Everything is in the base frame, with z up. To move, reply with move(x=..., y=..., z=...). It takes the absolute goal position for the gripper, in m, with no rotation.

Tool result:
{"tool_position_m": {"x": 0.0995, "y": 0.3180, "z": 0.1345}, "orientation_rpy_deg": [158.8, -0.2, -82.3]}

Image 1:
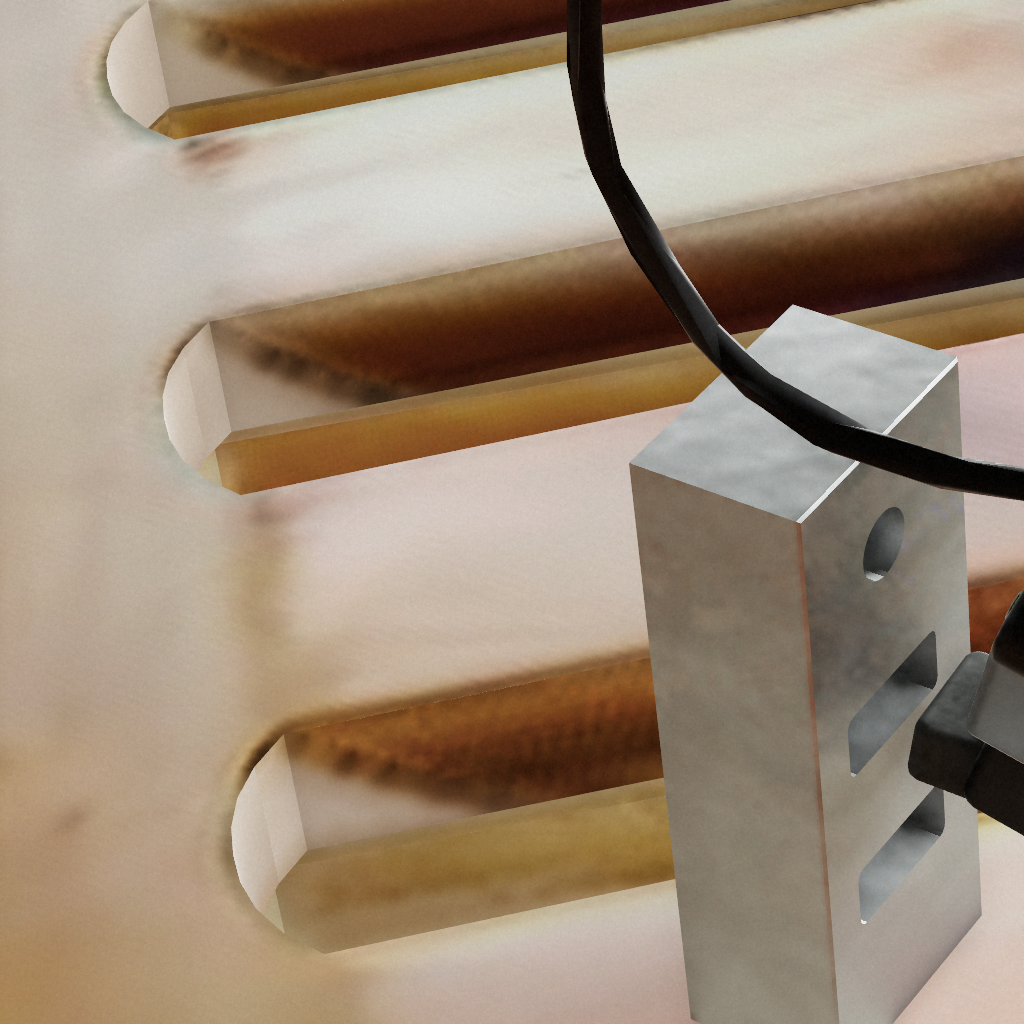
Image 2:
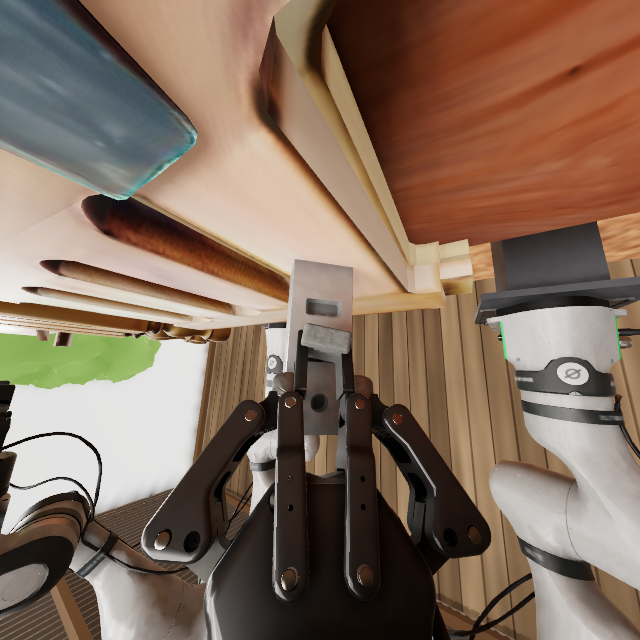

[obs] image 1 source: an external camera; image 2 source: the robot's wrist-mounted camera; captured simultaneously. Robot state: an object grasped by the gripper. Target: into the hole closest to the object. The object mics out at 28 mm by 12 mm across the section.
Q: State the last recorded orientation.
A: [158.8, -0.2, -82.3]
